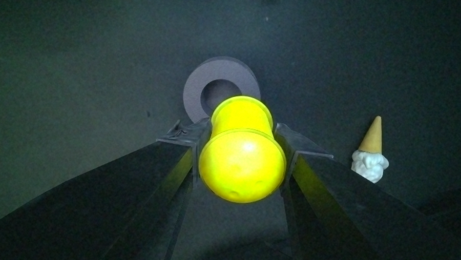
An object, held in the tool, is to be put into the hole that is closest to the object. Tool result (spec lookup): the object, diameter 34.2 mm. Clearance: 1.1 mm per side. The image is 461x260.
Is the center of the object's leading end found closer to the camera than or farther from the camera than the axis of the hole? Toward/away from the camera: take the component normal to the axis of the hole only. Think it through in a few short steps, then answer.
Leading end at (241,125), hole at (221,100)
Gap along the axis ≈ 65.9 mm
Pushed straight in, it lands at (240,93)
Its miss has a component of 9.3 px closer to the camera
Scale that way ≈ 1.15 px/mm
Offset = 9.3 / 1.15 = 8.1 mm
Final answer: closer

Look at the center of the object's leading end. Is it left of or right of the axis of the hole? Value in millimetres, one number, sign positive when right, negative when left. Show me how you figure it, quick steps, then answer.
Leading end at (241,125), hole at (221,100)
Gap along the axis ≈ 65.9 mm
Pushed straight in, it lands at (240,93)
Its miss has a component of 18.2 px right
Scale that way ≈ 1.18 px/mm
Offset = 18.2 / 1.18 = 15.4 mm
Final answer: 15.4

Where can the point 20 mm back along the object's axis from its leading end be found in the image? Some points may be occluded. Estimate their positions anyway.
(241,142)

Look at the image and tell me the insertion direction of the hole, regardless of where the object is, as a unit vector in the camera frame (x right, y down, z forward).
[0.04, -0.42, 0.91]

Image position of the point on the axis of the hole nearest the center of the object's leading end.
(212,135)
